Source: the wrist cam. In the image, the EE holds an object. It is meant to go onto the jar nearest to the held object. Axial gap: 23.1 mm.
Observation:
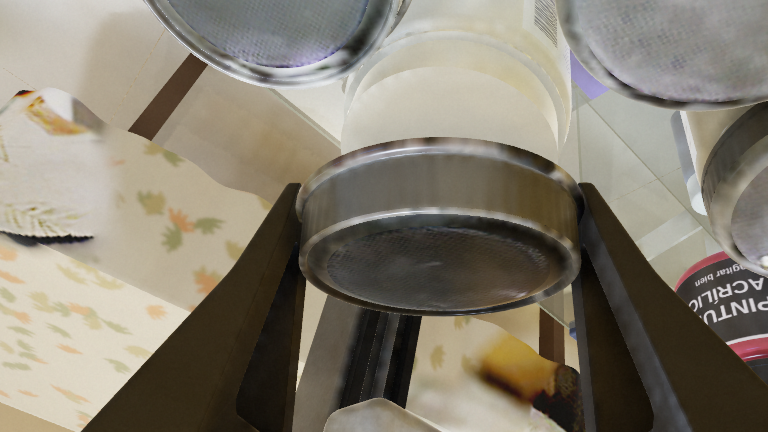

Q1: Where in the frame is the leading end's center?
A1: [436, 218]

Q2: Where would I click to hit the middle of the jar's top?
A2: [445, 161]

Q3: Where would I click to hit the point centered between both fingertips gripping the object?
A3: [436, 194]

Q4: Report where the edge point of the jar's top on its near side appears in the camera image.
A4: [462, 67]

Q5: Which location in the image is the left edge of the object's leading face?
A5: [297, 213]

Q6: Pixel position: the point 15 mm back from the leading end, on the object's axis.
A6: [436, 273]

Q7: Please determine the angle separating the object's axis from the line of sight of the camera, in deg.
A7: 63°

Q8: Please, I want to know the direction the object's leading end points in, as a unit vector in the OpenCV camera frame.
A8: [0.04, -0.89, 0.46]

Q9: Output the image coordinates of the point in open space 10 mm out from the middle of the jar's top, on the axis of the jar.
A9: [440, 185]

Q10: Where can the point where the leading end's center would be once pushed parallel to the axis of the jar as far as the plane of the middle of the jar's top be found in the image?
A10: [447, 159]

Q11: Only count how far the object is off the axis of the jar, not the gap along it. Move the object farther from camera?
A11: Yes

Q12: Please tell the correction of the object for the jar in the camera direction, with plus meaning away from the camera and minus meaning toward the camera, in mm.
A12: +0.9 mm

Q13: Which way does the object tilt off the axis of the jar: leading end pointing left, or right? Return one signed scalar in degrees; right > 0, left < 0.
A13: -9

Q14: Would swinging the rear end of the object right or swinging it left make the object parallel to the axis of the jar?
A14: Left

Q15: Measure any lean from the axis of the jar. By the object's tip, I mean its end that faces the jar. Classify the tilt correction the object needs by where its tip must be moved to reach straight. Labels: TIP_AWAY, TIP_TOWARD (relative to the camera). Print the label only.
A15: TIP_AWAY

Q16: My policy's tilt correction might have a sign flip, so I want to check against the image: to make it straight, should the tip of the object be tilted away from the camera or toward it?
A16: The tip should be tilted away from the camera.

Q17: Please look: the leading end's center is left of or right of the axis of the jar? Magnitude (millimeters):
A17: Right, 0.5 mm
